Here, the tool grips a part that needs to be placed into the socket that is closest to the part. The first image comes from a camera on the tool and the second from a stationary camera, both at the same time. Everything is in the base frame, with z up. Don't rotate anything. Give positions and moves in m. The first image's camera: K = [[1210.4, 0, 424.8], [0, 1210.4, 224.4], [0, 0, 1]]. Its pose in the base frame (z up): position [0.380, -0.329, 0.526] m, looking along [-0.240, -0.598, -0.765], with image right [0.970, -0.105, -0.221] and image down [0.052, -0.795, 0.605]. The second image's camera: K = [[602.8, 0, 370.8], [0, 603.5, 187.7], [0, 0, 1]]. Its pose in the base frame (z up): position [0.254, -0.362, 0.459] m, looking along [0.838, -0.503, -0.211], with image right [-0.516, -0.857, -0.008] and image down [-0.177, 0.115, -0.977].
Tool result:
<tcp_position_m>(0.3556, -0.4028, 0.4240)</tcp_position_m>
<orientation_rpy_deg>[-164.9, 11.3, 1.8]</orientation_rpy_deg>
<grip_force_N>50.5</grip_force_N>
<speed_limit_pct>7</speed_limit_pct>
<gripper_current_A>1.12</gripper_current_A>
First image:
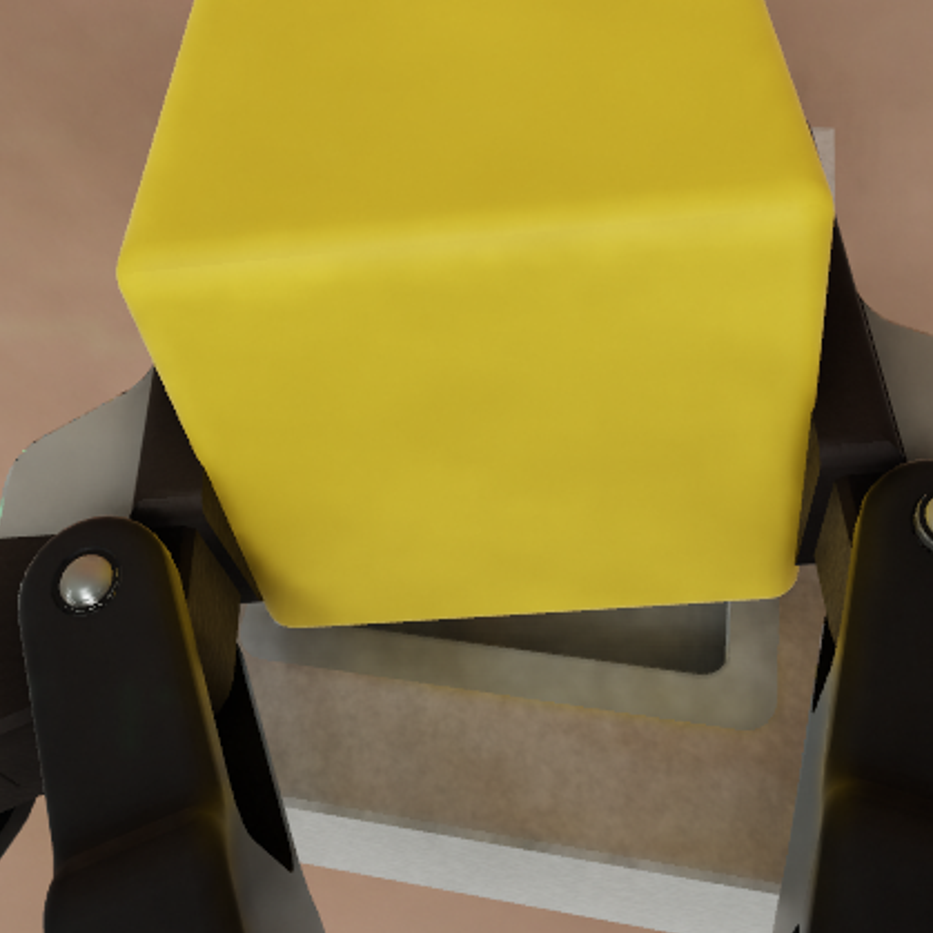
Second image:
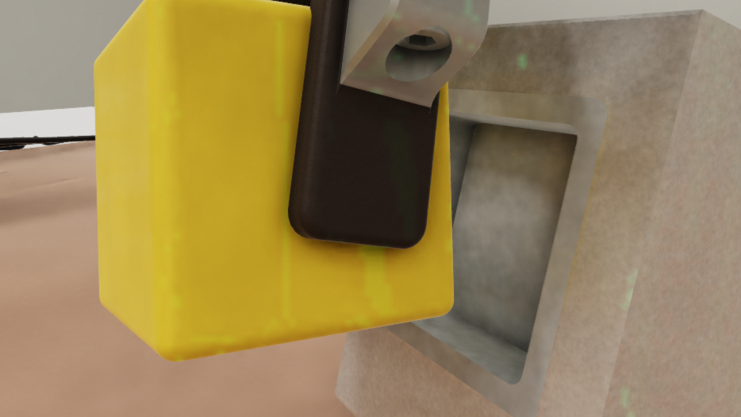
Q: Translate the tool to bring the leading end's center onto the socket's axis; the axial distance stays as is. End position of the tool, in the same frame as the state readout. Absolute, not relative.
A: (0.3533, -0.4007, 0.4157)
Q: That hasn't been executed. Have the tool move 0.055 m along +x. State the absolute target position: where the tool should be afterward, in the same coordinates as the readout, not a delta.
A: (0.4106, -0.4028, 0.4240)
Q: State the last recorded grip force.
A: 50.5 N
